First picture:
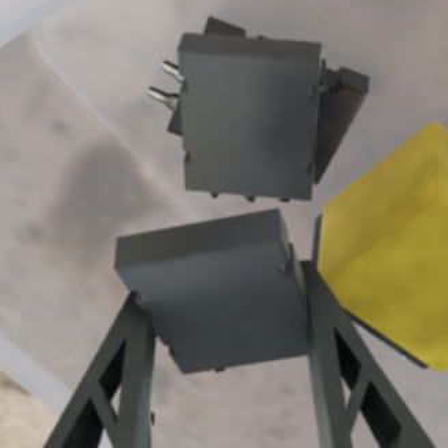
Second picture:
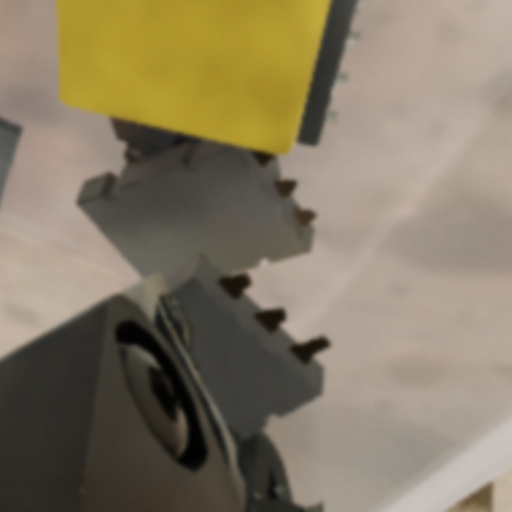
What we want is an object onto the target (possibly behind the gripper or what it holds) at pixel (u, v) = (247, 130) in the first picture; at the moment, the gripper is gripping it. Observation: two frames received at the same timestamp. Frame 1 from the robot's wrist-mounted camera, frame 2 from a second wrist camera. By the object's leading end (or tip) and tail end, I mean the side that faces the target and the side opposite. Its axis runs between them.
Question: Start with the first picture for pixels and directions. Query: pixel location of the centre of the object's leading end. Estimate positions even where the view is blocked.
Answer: [226, 281]
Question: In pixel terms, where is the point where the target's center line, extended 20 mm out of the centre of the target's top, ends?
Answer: [227, 225]
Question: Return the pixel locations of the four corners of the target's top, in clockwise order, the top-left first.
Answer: [176, 49], [321, 60], [311, 203], [184, 192]
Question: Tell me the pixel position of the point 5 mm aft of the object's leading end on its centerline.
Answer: [226, 315]
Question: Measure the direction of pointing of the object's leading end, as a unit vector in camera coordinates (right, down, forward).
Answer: [-0.04, -0.73, 0.68]
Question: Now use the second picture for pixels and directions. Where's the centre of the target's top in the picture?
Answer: [191, 229]
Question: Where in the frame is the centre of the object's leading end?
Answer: [182, 365]
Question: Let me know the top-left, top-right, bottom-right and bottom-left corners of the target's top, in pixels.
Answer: [73, 204], [235, 145], [311, 254], [155, 297]
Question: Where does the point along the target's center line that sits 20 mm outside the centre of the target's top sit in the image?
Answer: [155, 346]
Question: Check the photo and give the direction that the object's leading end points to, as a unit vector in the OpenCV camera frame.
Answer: [0.13, -0.62, 0.77]
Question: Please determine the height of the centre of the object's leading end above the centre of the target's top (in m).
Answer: 0.0245
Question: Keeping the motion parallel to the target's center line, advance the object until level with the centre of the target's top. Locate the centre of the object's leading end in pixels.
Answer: [223, 215]
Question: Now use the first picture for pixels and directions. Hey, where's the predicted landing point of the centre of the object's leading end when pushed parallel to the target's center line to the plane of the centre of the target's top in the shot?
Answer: [251, 160]
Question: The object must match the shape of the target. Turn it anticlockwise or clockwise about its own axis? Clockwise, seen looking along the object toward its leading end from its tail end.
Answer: clockwise
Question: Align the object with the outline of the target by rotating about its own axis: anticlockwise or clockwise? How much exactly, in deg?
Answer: 14° clockwise
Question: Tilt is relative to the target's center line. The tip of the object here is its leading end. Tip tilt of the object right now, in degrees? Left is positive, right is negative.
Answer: +10°
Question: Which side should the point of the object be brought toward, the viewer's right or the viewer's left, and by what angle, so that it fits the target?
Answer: The viewer's right, 10°
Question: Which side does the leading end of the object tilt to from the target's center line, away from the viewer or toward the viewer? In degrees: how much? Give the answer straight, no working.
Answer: 8° toward
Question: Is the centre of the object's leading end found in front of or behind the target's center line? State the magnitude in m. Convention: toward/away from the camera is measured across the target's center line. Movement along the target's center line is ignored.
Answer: 0.0053 m behind
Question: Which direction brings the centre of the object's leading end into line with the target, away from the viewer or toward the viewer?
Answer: toward
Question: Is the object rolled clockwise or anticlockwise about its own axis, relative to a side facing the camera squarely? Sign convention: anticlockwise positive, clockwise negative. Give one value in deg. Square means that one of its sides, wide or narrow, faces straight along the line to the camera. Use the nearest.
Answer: 15
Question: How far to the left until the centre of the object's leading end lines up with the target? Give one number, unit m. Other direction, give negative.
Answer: 0.0014
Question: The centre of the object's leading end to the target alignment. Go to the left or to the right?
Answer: left
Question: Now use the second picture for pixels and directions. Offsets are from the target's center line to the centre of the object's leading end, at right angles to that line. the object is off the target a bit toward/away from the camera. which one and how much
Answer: toward, 4.2 mm
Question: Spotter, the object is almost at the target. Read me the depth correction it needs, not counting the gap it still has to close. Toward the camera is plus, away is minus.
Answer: -4.2 mm
